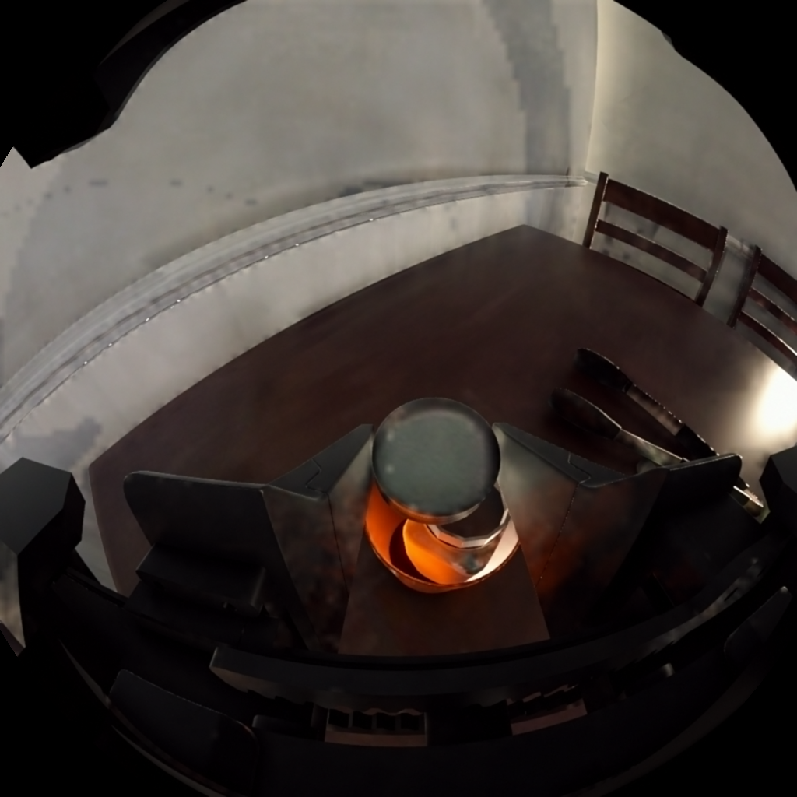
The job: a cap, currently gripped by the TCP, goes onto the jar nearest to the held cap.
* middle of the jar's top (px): [469, 497]
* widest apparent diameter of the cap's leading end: 119 px
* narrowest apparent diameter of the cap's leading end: 110 px
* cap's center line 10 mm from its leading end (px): [436, 454]
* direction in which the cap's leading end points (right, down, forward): [0.00, 0.56, 0.83]
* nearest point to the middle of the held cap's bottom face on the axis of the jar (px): [477, 478]
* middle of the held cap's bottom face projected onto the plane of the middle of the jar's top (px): [430, 486]
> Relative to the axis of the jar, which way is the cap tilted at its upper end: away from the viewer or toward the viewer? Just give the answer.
toward
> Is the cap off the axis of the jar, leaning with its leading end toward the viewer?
no
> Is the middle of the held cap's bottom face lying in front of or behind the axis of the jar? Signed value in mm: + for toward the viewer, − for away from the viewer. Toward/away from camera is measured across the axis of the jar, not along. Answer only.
-1
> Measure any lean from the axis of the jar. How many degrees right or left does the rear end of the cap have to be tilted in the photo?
3.5° left.
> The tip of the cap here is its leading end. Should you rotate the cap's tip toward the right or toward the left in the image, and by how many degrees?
Toward the right, 3.5°
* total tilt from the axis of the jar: 8.3 deg
